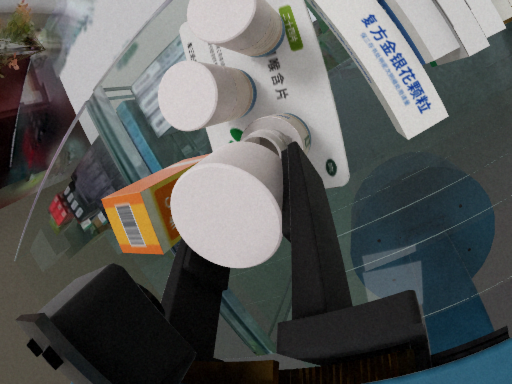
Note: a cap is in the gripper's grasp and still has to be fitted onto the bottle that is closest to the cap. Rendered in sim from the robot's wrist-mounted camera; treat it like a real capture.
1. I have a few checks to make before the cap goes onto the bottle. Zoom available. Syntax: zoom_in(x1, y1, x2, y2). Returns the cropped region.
zoom_in(160, 80, 340, 260)
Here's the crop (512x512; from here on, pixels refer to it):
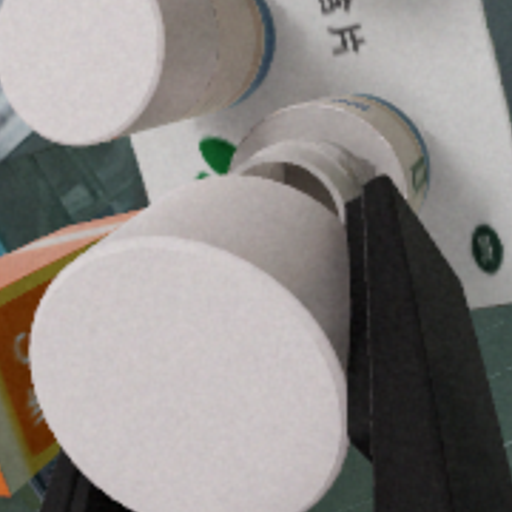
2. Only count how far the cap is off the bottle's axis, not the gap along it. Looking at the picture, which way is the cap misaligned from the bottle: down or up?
Down
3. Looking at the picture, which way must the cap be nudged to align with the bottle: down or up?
Up
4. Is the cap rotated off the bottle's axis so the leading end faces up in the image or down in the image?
up
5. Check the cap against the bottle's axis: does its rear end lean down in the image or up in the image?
down
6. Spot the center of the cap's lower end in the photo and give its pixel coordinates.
(245, 310)
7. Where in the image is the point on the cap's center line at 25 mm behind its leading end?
(180, 399)
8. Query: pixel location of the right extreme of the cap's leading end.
(384, 323)
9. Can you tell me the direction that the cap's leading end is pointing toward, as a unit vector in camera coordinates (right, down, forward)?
[0.27, -0.42, 0.87]
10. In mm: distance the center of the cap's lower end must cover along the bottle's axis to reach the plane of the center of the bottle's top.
33.6 mm
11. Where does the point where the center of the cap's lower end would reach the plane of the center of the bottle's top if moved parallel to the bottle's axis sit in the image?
(310, 248)
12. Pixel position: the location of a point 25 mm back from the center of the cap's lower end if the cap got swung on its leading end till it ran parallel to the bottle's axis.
(168, 383)
